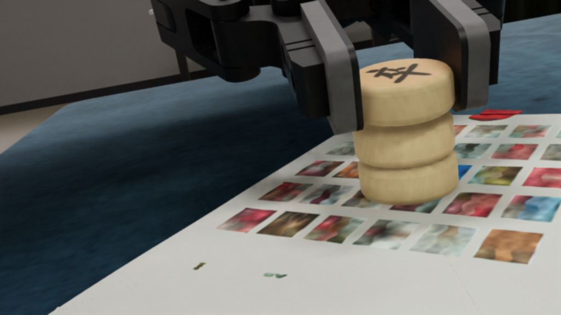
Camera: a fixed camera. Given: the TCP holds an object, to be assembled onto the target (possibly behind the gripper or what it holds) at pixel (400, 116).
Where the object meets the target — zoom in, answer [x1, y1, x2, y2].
[320, 30, 490, 200]
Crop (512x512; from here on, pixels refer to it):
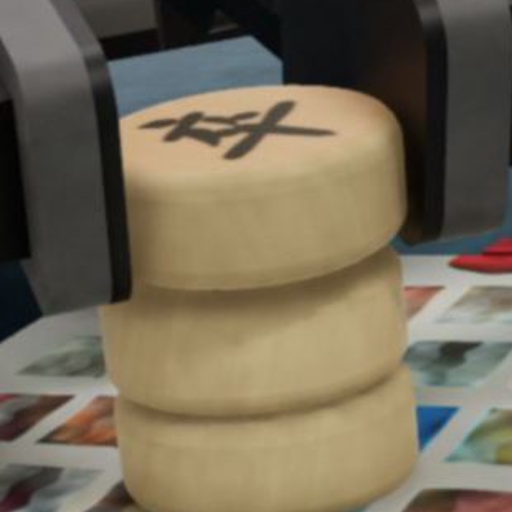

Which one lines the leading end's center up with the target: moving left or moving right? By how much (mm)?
left, 0.5 mm

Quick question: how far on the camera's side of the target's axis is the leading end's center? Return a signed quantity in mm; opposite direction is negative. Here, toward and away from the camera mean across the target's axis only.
3.8

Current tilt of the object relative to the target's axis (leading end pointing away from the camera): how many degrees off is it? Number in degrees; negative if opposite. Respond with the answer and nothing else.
6

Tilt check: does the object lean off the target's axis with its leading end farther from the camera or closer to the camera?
farther

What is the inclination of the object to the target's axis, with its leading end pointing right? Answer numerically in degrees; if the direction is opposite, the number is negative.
-1

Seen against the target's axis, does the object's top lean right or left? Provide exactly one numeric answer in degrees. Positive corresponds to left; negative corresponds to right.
-1
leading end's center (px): [247, 239]
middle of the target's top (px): [244, 259]
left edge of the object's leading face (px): [94, 256]
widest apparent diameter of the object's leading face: 315 px
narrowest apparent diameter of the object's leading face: 104 px
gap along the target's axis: 2.7 mm
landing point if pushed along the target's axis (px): [251, 270]
